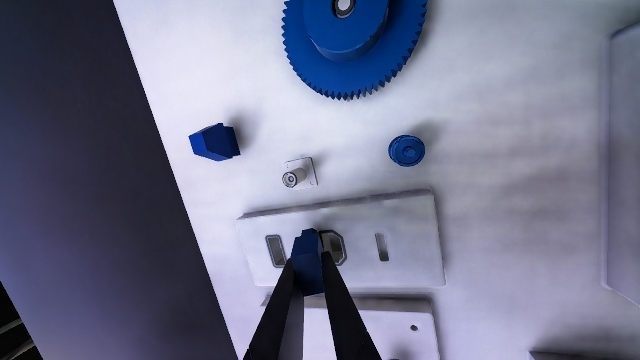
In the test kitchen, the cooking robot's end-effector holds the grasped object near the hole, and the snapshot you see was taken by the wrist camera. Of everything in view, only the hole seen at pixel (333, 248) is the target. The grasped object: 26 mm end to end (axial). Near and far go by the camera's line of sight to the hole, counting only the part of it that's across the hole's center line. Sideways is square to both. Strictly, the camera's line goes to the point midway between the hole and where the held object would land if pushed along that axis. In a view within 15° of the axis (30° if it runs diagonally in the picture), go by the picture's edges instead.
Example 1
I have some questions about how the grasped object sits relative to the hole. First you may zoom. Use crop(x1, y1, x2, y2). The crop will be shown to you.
crop(250, 200, 360, 310)
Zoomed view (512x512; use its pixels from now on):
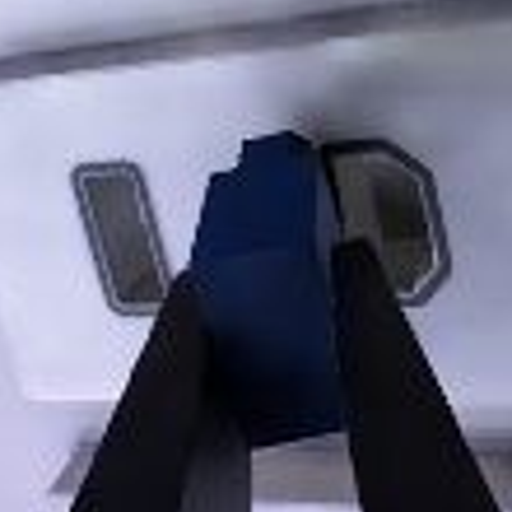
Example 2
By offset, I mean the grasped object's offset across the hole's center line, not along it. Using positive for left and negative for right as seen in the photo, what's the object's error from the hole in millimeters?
+12 mm
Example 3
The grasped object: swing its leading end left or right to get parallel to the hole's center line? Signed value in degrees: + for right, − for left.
+15
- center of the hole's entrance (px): (386, 224)
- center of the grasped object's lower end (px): (291, 192)
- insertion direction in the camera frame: [0.27, -0.21, 0.94]
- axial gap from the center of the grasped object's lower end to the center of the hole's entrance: 3 mm
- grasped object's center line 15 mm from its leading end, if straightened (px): (248, 265)
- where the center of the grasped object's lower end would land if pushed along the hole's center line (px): (298, 180)
